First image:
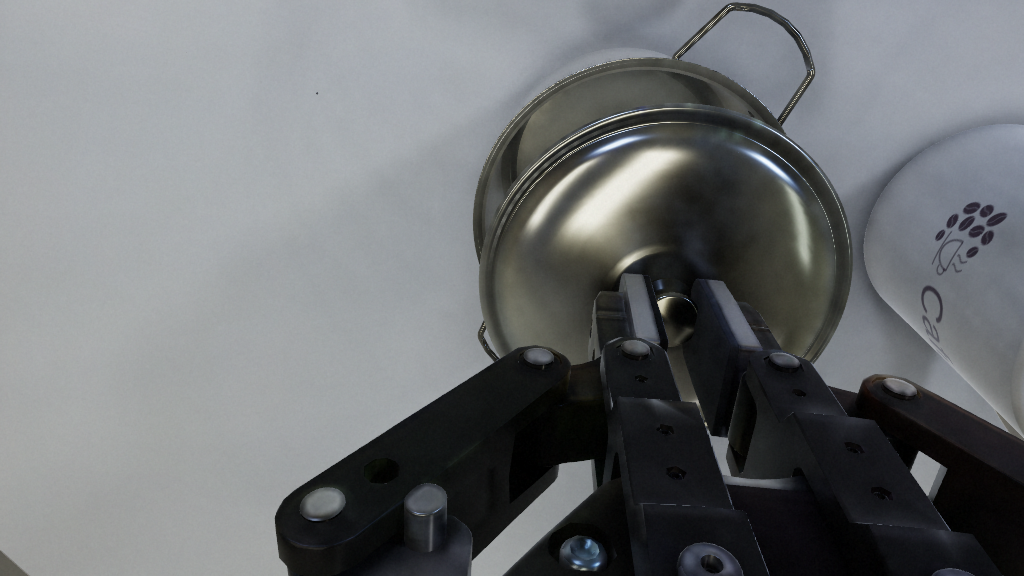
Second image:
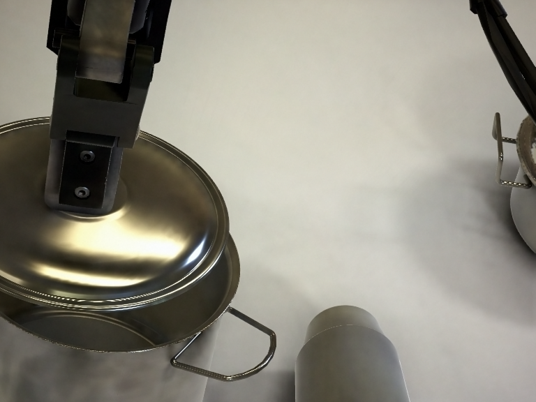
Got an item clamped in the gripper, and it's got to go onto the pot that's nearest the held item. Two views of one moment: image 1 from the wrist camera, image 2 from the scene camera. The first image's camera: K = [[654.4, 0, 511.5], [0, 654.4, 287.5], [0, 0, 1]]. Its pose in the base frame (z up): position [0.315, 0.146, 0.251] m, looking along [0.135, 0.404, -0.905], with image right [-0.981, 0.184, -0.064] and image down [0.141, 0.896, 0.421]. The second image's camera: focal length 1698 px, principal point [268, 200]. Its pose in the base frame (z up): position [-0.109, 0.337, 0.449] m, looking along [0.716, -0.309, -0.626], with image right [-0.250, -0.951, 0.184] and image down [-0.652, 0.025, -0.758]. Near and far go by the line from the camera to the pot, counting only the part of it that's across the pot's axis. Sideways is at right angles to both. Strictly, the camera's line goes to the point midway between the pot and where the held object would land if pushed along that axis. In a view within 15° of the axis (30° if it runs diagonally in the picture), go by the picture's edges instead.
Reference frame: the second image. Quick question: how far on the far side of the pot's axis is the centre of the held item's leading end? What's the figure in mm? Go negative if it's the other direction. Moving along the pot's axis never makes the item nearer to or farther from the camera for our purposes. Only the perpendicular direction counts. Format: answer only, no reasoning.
-6

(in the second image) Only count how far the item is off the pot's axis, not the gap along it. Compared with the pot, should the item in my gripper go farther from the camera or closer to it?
It should go farther from the camera.

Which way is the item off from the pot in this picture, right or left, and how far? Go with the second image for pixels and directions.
Left, 8 mm
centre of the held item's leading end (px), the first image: [660, 289]
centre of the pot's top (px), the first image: [634, 229]
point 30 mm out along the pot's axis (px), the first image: [647, 270]
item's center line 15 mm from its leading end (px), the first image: [668, 315]
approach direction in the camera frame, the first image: [0.06, -0.42, 0.90]
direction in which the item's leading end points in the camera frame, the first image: [0.07, -0.43, 0.90]
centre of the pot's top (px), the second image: [101, 251]
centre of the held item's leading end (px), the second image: [81, 209]
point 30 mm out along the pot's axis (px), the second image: [112, 183]
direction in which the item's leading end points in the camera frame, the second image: [-0.18, 0.76, 0.62]
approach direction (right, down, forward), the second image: [-0.18, 0.76, 0.63]
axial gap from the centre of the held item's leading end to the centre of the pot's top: 22 mm
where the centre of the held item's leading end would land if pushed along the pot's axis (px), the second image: [74, 259]
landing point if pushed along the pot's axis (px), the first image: [649, 258]

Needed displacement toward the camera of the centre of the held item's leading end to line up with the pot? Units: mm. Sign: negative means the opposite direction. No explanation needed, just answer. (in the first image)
10

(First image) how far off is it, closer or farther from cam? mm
farther, 10 mm
